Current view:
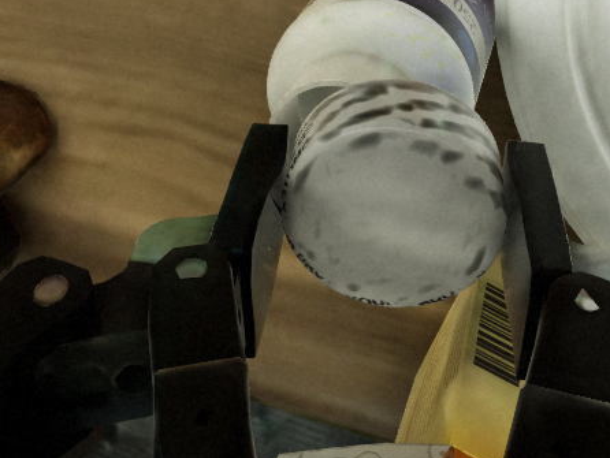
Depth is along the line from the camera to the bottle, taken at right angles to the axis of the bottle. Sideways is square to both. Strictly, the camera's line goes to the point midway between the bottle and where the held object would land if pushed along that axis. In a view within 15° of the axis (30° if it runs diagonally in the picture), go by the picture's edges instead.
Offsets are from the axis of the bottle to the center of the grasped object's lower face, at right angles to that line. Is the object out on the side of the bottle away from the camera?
No

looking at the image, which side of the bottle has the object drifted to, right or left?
right

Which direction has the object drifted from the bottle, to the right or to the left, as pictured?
It has drifted to the right.

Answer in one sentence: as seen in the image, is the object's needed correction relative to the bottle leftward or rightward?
Its needed correction is leftward.

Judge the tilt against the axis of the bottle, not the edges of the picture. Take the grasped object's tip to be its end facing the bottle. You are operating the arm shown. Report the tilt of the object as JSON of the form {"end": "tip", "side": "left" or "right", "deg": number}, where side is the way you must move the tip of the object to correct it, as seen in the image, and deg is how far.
{"end": "tip", "side": "right", "deg": 10}

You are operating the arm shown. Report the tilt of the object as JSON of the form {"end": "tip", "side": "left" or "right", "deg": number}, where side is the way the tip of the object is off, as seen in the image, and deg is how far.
{"end": "tip", "side": "left", "deg": 10}

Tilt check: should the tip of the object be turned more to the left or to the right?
right
